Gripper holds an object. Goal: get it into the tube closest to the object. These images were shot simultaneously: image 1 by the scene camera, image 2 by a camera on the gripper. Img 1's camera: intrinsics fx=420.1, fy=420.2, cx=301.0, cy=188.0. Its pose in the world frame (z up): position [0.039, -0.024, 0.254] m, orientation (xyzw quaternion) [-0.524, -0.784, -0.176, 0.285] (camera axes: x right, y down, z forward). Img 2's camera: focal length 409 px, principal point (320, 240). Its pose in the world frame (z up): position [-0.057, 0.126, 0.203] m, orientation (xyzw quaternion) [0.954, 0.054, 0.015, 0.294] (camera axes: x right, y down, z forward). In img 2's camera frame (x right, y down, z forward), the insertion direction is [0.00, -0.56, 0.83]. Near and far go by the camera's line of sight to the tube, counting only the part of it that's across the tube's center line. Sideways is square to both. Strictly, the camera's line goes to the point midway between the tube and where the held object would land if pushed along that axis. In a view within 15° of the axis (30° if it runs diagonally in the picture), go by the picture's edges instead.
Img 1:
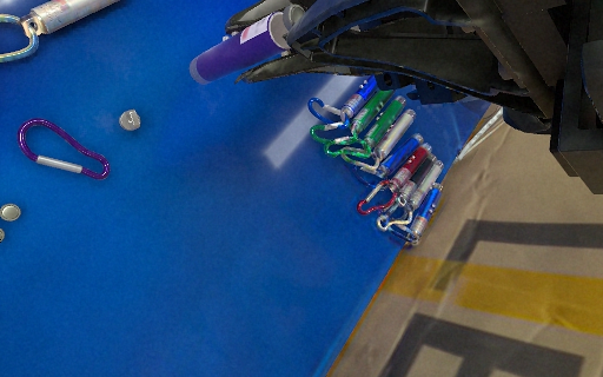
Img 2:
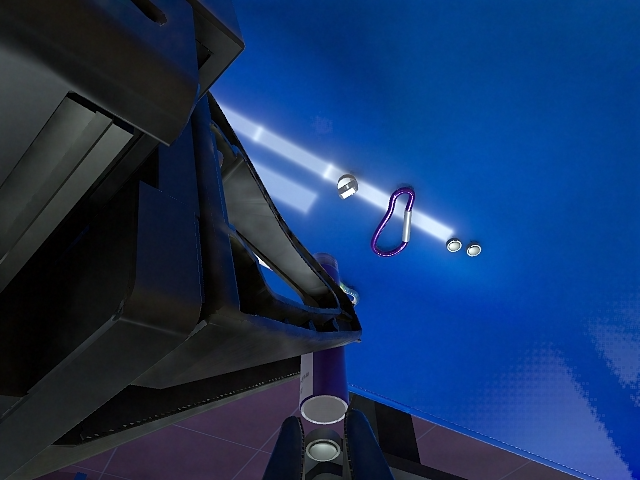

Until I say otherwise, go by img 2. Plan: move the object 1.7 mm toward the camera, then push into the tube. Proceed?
Not yet. Tilt the object's back end 6° away from the camera, pivoting on its leading end. Then make that move, and slide it straight in.
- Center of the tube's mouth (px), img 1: (283, 30)
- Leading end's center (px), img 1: (291, 20)
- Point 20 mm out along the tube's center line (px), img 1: (322, 10)
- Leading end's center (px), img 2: (322, 439)
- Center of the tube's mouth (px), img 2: (324, 409)
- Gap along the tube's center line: 6.7 mm
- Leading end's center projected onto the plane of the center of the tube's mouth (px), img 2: (322, 413)
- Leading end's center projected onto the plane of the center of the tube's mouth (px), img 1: (279, 27)
